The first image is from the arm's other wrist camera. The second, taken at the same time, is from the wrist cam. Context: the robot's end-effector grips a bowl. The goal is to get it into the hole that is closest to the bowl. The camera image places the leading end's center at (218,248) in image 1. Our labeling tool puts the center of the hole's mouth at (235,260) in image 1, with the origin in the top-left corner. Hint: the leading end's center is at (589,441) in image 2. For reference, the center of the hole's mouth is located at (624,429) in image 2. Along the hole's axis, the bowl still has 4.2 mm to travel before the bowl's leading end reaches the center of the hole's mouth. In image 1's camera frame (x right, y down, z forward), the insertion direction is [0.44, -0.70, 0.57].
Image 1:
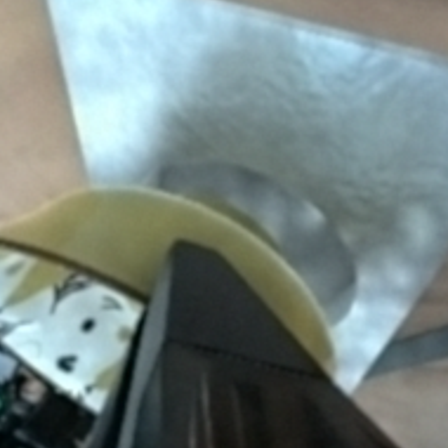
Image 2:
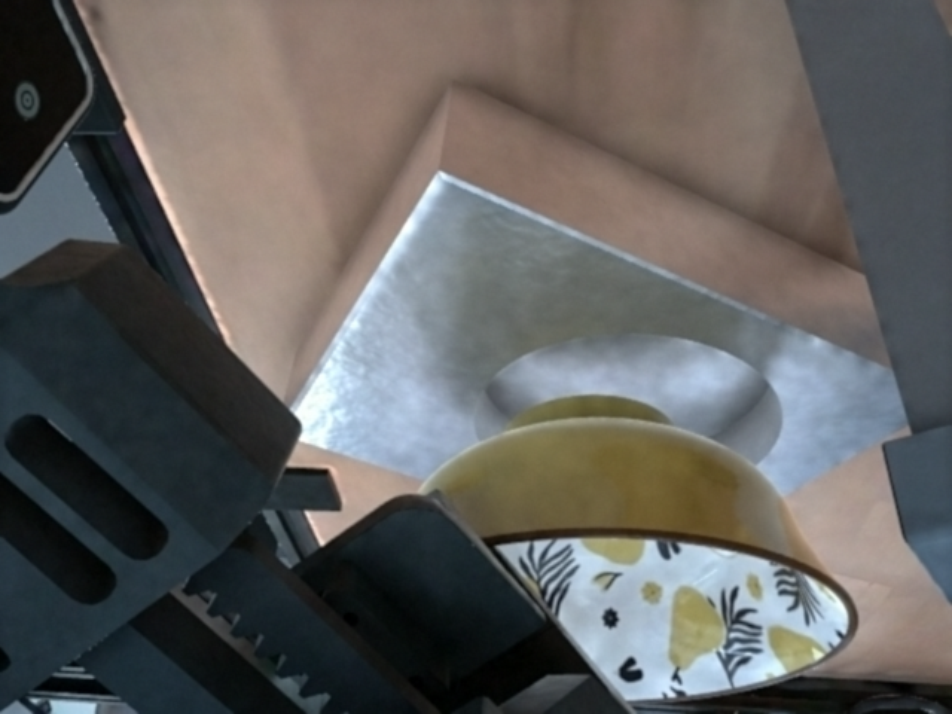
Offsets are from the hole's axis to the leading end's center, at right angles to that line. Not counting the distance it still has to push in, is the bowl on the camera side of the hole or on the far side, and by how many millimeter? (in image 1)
On the camera side, 6.7 mm.
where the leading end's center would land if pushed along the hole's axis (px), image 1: (223,240)
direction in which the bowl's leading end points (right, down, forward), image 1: [0.44, -0.73, 0.52]
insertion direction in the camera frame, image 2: [0.08, -0.79, 0.61]
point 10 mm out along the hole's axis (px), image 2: (624,459)
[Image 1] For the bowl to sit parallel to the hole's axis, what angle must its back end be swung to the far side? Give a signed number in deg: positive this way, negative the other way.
-3
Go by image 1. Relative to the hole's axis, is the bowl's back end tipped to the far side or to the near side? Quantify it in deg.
far side, 3°
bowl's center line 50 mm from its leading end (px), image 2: (597,613)
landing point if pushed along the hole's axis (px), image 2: (589,428)
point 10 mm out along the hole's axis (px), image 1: (223,280)
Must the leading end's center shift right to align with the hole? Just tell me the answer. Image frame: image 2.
yes
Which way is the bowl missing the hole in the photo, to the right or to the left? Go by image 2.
It's missing it to the left.
